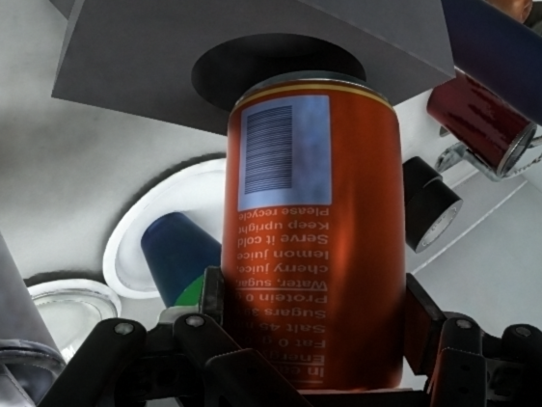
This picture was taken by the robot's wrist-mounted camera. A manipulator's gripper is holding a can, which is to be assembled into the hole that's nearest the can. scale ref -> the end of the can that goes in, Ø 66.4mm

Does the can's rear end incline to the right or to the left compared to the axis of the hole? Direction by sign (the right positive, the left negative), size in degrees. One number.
-0.2
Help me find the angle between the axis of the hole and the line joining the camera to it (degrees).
60.9
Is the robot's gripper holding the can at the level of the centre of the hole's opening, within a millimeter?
no
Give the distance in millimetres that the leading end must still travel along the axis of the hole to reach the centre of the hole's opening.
4.9 mm
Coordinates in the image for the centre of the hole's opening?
(278, 83)
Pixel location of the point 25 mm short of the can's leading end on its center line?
(313, 162)
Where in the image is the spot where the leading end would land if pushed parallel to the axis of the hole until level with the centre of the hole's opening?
(312, 91)
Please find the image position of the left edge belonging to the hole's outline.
(191, 85)
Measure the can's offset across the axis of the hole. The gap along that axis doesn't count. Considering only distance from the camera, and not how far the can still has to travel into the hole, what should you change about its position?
Move it closer to the camera
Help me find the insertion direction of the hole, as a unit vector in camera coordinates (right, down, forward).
[0.06, -0.97, 0.22]
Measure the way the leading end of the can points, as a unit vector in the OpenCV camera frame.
[0.07, -0.98, 0.21]
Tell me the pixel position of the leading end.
(312, 102)
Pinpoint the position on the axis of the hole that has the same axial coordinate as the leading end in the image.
(278, 94)
